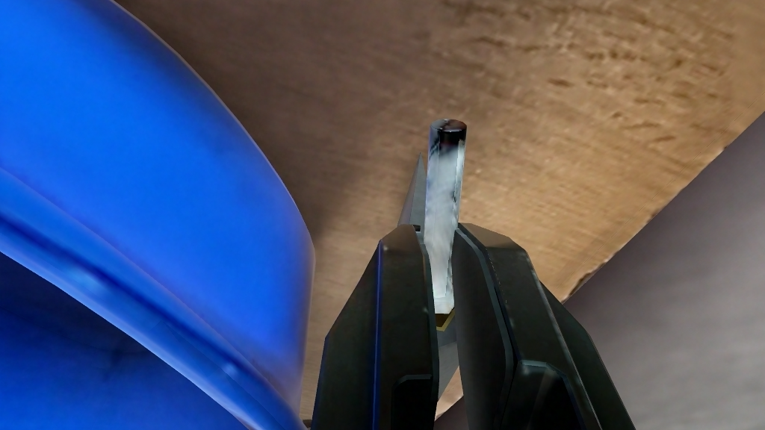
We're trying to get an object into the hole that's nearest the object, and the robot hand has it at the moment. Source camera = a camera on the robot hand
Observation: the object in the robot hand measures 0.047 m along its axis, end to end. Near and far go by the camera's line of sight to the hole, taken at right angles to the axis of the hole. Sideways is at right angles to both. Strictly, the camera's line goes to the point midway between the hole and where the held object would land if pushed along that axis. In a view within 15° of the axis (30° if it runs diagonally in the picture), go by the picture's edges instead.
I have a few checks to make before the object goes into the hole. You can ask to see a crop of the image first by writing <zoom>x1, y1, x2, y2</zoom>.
<zoom>310, 100, 590, 380</zoom>
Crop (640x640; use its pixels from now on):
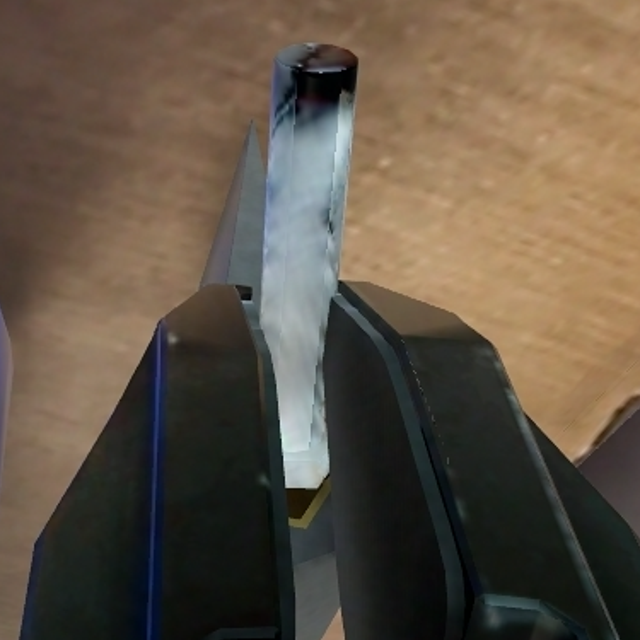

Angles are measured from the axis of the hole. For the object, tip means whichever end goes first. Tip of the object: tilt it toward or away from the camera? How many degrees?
Away, 4°

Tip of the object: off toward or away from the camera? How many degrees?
Toward, 4°

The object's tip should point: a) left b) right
a

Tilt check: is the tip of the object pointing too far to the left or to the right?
right

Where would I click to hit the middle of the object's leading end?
[286, 458]

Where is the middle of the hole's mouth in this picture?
[263, 462]

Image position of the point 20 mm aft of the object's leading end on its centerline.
[297, 307]

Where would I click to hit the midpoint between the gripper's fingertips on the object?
[295, 301]

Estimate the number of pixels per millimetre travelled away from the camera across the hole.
6.7

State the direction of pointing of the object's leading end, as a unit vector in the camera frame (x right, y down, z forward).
[0.00, 0.86, 0.52]

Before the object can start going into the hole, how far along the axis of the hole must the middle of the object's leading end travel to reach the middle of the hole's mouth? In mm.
1.8 mm

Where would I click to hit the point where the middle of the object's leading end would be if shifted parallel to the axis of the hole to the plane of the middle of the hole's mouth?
[282, 468]

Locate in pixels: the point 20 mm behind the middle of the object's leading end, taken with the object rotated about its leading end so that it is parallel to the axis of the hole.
[343, 331]
